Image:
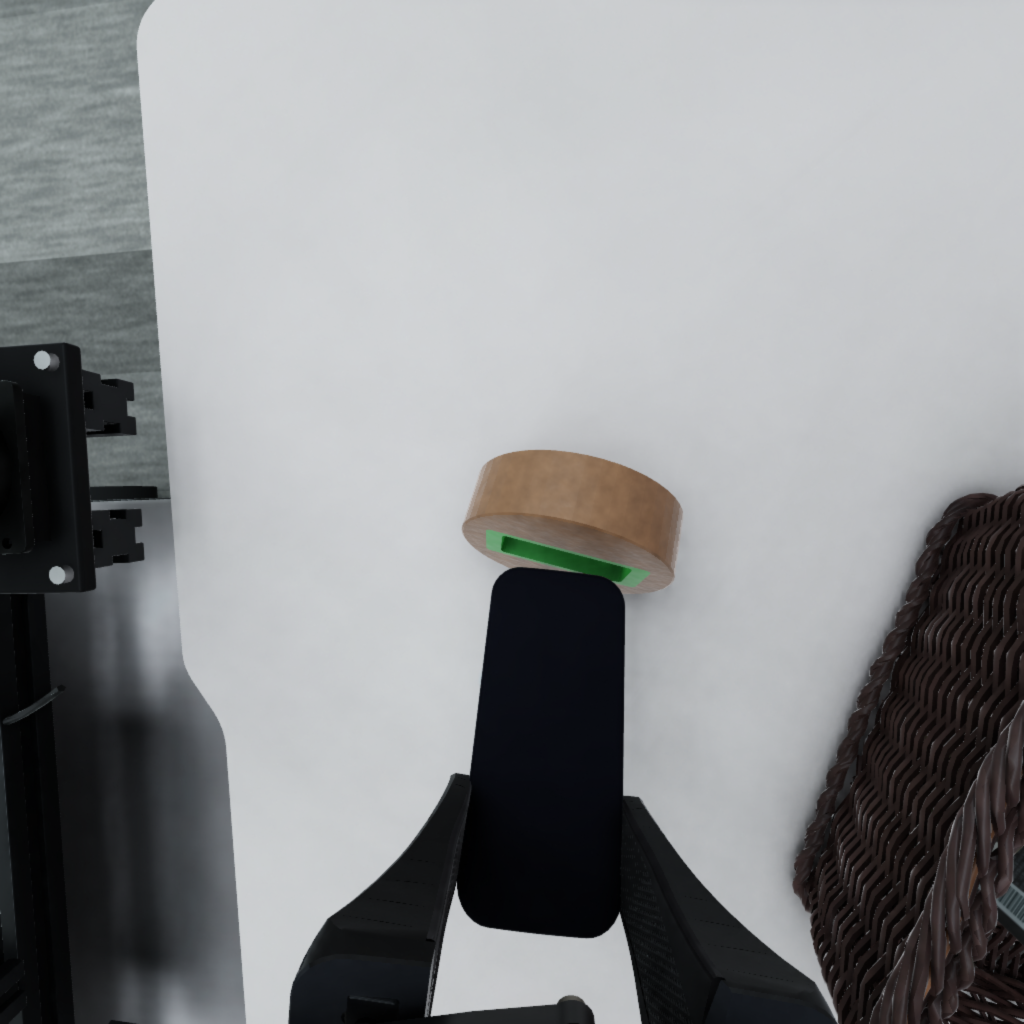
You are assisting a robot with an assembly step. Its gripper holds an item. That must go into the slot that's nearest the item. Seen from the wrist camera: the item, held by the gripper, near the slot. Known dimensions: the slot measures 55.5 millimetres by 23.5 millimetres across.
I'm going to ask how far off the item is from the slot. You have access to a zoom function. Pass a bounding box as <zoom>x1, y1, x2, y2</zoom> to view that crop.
<zoom>200, 424, 800, 1024</zoom>
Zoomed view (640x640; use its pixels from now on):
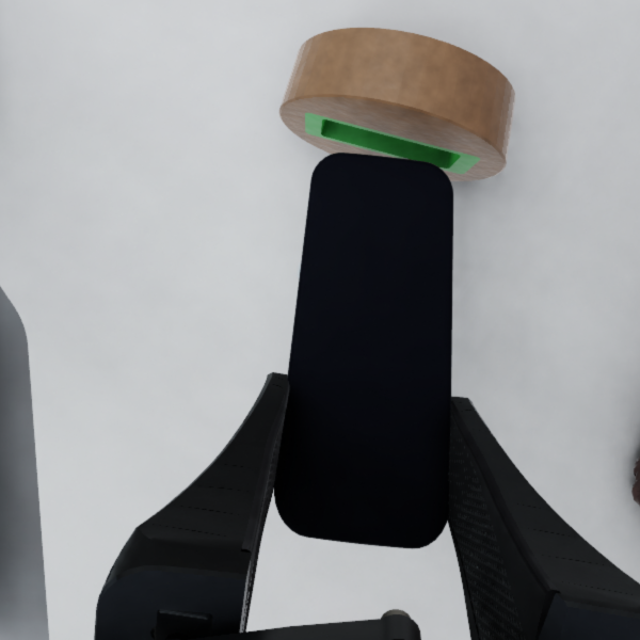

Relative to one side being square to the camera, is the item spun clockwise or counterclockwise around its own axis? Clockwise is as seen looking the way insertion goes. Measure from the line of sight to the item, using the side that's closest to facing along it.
clockwise

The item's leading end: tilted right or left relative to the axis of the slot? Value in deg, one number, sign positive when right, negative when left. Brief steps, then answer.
Leading end at x=381, y=161
50 mm back along its center line: x=371, y=306
If it were straight, that would be at x=348, y=301
The difference has a component of 23.8 px right
At about 3.01 px/mm, that's 23.8 / 3.01 = 7.9 mm
Its tail end leans asin(7.9 / 50) = 9° that way, so its leading end points left
Final answer: -9

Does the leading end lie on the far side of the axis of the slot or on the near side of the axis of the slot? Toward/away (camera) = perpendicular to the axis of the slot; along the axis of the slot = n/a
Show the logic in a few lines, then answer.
Leading end at x=381, y=161, slot at x=387, y=144
Gap along the axis ≈ 10.7 mm
Pushed straight in, it lands at x=387, y=134
Its miss has a component of 10.2 px to the near side
Scale that way ≈ 0.76 px/mm
Offset = 10.2 / 0.76 = 13.4 mm
Final answer: near side

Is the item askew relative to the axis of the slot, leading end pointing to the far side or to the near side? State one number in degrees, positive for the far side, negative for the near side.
1

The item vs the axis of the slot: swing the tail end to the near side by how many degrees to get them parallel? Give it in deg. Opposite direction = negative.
-1

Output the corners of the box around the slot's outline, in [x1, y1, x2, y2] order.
[321, 118, 462, 169]

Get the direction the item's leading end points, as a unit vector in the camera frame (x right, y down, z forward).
[0.10, -0.92, 0.38]

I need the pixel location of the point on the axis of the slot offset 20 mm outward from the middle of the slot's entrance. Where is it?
x=376, y=192

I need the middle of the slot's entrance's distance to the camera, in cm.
20.6 cm

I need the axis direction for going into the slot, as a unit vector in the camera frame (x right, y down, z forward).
[0.26, -0.90, 0.35]

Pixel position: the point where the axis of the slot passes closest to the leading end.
x=381, y=170
